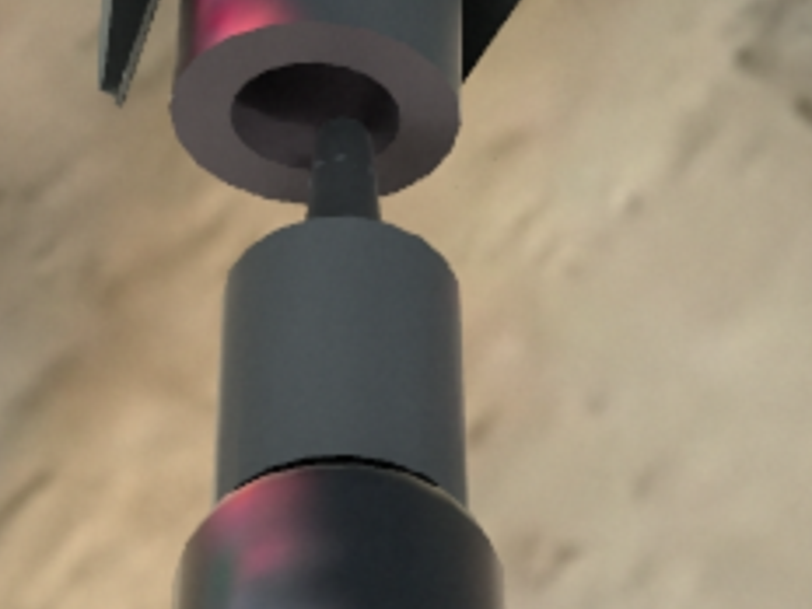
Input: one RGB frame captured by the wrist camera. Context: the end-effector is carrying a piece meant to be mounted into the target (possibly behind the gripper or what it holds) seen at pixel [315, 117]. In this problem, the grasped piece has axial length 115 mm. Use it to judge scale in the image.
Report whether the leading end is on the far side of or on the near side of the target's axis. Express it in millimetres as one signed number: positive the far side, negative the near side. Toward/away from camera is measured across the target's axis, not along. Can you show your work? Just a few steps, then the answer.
Leading end at (343, 134), target at (315, 117)
Gap along the axis ≈ 1.3 mm
Pushed straight in, it lands at (344, 115)
Its miss has a component of 3.7 px to the near side
Scale that way ≈ 11.97 px/mm
Offset = 3.7 / 11.97 = 0.3 mm
Final answer: -0.3
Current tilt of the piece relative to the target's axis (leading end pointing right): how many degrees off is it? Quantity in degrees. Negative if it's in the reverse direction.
-1
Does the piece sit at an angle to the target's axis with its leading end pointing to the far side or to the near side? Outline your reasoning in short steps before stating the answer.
If it were straight, the piece would be seen about 51° from end-on
It's seen about 41° from end-on
Its back end leans 51 - 41 = 10° to the near side, so its leading end points to the far side
Final answer: Far side
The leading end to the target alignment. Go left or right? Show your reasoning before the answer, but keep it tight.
Leading end at (343, 134), target at (315, 117)
Gap along the axis ≈ 1.3 mm
Pushed straight in, it lands at (344, 115)
Its miss has a component of 28.7 px right
Scale that way ≈ 18.97 px/mm
Offset = 28.7 / 18.97 = 1.5 mm
Final answer: Left
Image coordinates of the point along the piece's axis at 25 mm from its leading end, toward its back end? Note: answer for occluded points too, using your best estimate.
(340, 499)
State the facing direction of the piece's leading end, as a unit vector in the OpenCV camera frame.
[0.00, -0.71, 0.70]
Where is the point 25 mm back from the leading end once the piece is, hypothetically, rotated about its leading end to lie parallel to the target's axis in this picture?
(326, 553)
